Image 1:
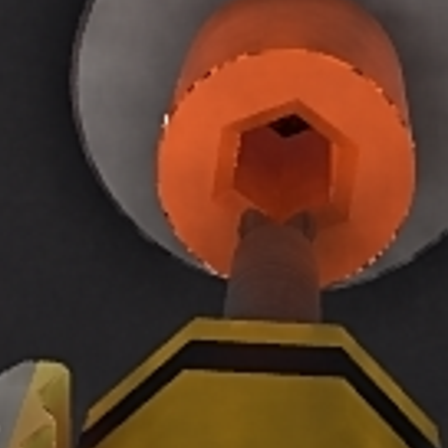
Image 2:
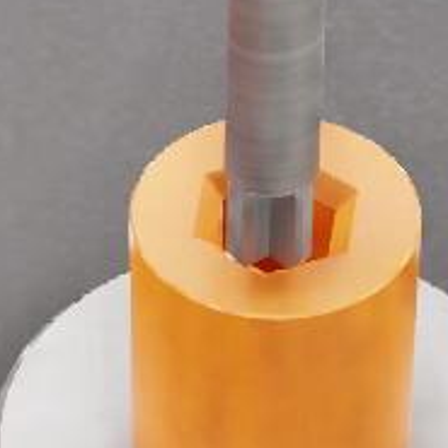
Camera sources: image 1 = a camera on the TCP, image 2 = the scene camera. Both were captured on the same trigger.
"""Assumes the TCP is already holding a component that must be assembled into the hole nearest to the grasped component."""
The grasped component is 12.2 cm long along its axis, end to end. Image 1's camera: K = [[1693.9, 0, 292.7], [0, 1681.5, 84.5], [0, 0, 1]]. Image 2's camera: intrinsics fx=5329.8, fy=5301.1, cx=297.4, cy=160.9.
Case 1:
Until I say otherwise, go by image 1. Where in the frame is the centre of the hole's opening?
(285, 173)
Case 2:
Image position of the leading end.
(277, 240)
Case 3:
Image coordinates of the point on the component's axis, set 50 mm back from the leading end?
(265, 406)
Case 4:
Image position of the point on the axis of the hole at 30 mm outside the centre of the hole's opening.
(277, 282)
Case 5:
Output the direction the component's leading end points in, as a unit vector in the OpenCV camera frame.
[0.01, -0.17, 0.99]
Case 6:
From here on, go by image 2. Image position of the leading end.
(268, 249)
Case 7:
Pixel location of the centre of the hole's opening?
(275, 212)
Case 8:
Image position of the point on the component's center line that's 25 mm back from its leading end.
(275, 38)
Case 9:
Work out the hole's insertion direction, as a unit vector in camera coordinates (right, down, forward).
[-0.02, 0.72, 0.70]
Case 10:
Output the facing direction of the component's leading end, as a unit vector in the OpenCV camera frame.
[-0.03, 0.79, 0.61]
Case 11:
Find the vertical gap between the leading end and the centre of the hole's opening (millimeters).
2.0 mm
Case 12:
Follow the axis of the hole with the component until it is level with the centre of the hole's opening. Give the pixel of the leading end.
(268, 264)
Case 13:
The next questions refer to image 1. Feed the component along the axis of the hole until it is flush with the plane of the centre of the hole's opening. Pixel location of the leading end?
(278, 233)
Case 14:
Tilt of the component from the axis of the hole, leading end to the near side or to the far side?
far side
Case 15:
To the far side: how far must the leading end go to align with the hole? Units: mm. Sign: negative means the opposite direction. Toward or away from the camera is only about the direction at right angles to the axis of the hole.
-7.0
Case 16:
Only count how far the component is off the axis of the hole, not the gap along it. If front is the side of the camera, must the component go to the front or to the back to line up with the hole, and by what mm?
To the front, 7.0 mm.
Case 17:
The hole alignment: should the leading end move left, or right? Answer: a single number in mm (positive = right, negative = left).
0.3
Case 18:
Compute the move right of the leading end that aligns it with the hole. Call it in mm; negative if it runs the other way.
0.3
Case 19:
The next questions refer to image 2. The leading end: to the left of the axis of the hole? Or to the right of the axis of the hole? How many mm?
left, 0.6 mm
